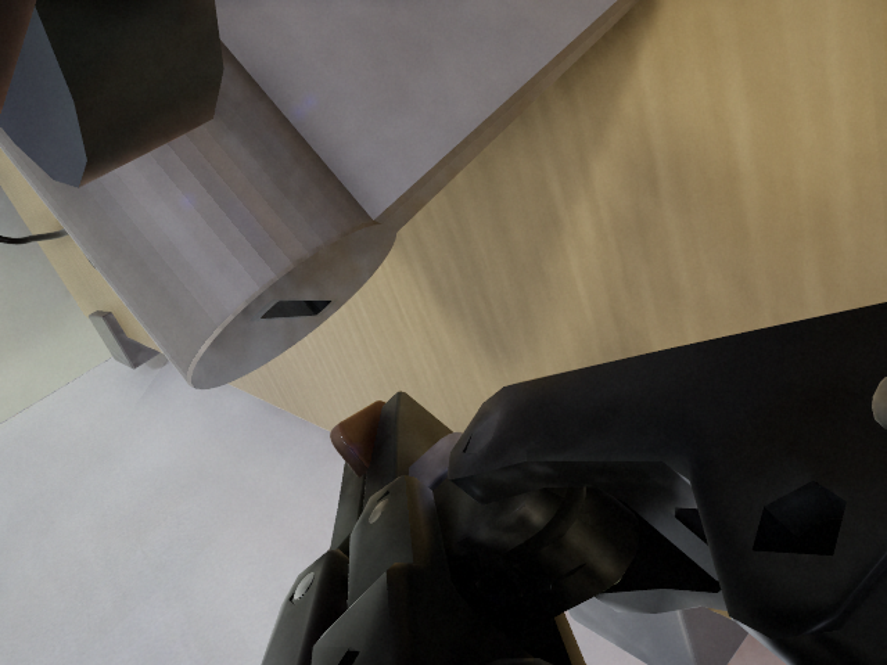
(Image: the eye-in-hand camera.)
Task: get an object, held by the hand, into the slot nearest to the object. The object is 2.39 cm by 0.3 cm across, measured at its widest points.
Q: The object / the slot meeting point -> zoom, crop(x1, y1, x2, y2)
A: crop(230, 250, 450, 470)
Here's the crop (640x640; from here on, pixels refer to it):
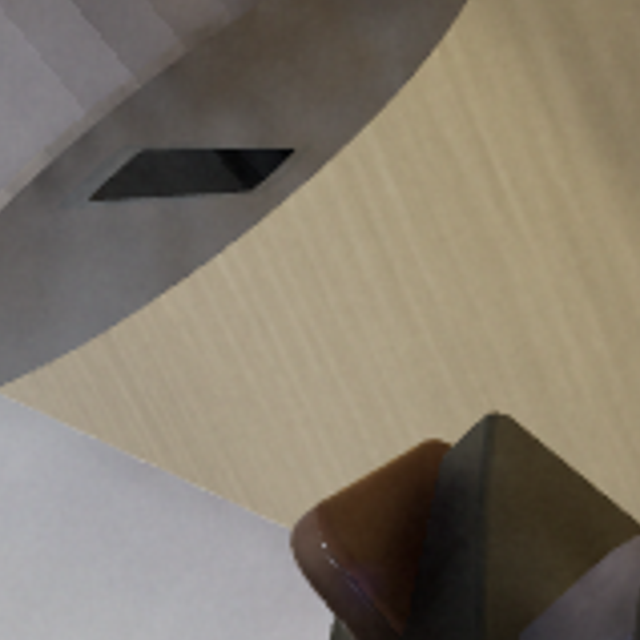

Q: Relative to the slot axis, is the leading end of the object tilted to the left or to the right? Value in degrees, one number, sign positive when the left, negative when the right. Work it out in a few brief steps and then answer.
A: Leading end at [363, 478]
10 mm back along its center line: [472, 607]
If it were straight, that would be at [470, 609]
The difference has a component of 2.2 px to the right
At about 17.15 px/mm, that's 2.2 / 17.15 = 0.1 mm
Its rear end leans asin(0.1 / 10) = 1° that way, so its leading end points to the left
Answer: 1

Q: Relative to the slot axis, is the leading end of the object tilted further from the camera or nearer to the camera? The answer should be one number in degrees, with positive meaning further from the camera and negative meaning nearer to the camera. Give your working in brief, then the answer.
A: If it were straight, the object would be seen about 85° from end-on
It's seen about 85° from end-on
Its rear end leans 85 - 85 = 0°
Answer: 0

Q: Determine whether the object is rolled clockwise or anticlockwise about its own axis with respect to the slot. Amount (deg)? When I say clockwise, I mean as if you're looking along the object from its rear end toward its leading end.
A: anticlockwise, 7°

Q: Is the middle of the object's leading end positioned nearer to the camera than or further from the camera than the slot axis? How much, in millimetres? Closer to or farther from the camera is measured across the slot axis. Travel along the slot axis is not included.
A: further, 0.8 mm
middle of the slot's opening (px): [201, 172]
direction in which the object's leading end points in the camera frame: [-0.65, -0.75, 0.09]

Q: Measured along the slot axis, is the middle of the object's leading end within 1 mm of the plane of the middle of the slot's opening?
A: no
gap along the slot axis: 20.5 mm
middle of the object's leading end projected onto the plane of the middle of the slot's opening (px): [150, 216]
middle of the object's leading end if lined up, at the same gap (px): [416, 434]
